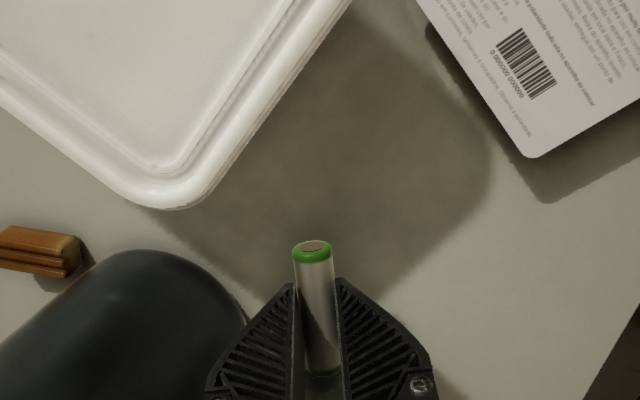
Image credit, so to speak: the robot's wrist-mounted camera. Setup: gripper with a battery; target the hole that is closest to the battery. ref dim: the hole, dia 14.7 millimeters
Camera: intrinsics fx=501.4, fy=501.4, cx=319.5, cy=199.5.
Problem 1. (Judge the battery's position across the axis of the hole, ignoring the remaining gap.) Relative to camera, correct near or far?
Near
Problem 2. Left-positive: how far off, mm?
-2.1 mm
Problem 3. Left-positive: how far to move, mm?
2.1 mm
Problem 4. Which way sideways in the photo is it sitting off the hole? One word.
right
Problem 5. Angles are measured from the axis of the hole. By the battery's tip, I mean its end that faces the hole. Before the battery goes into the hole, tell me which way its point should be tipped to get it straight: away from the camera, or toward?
Away
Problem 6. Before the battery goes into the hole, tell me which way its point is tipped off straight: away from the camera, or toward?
Toward
